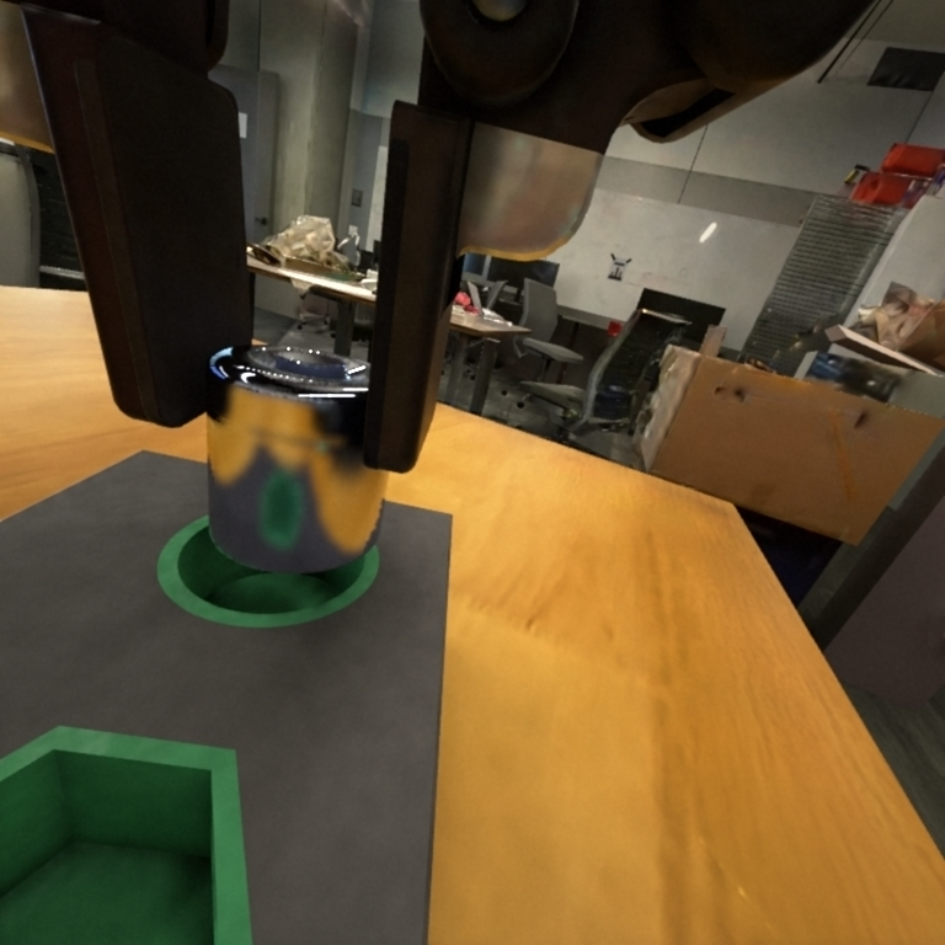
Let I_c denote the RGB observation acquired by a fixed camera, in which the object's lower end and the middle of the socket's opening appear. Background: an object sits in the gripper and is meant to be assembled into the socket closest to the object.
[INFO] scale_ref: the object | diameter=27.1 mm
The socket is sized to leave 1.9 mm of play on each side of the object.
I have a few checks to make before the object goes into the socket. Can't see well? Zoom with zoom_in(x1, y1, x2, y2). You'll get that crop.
zoom_in(130, 270, 540, 680)
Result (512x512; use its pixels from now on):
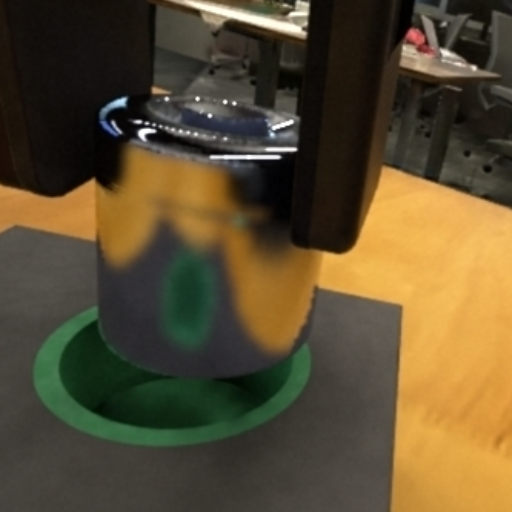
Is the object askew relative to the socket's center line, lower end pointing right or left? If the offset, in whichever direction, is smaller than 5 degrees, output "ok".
ok
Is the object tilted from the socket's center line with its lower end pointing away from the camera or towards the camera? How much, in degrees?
towards, 1 degree
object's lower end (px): (212, 319)
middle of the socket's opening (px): (186, 353)
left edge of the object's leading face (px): (100, 317)
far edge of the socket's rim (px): (192, 298)
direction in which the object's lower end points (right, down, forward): [-0.22, 0.90, 0.38]
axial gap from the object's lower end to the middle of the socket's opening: 8.1 mm
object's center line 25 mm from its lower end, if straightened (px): (230, 145)
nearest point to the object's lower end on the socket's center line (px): (190, 306)
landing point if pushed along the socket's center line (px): (208, 365)
